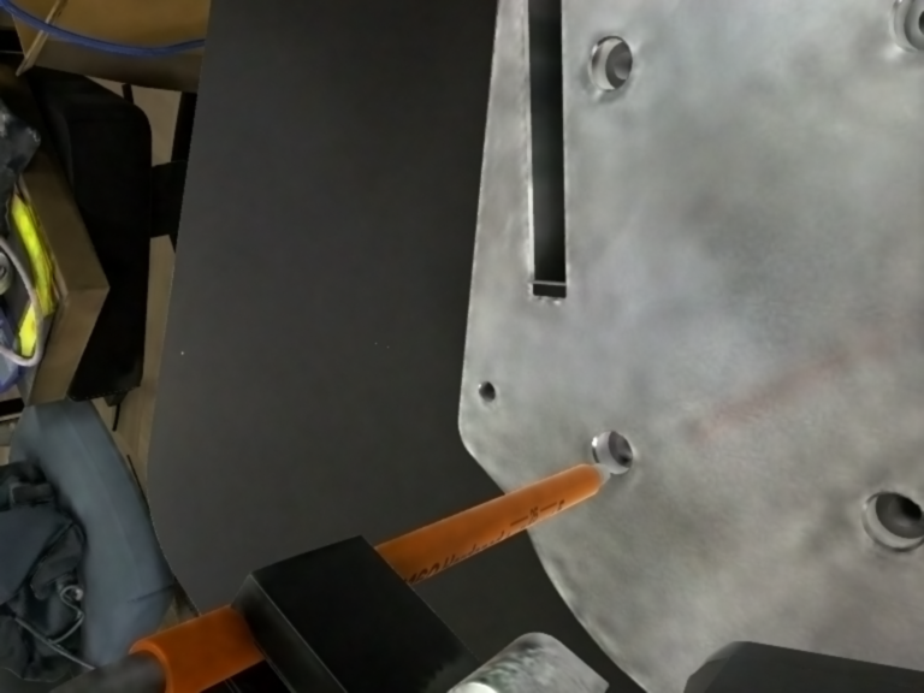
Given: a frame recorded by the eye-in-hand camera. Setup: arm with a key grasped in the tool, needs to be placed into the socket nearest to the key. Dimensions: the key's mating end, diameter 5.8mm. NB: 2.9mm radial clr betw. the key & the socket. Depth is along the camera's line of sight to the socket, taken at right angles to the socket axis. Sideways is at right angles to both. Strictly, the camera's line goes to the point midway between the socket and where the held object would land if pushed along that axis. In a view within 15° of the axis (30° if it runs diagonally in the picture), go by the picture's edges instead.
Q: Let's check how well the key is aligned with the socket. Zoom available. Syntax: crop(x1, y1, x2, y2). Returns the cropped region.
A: crop(520, 370, 750, 600)
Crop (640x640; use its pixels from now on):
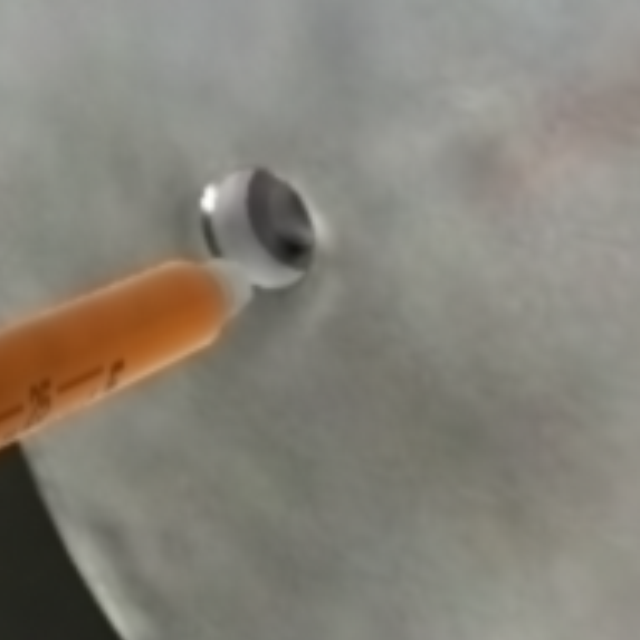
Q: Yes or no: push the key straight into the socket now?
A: No. Swing the key's back end 18° away from the viewer, pivoting on its leading end. Move the key 3.4 mm toward the top of the picture and 3.9 mm away from the viewer. Then guide it straight in.
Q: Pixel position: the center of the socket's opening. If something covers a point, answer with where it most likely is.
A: (257, 230)
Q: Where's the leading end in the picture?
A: (230, 284)
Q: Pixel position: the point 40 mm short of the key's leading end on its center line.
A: (49, 365)
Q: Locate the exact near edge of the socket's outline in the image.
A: (302, 209)
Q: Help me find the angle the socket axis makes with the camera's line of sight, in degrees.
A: 39°
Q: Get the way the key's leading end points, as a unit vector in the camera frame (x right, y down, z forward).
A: [0.49, -0.02, 0.87]
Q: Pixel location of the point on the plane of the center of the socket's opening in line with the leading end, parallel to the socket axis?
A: (302, 249)
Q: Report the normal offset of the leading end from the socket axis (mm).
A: 5.2 mm
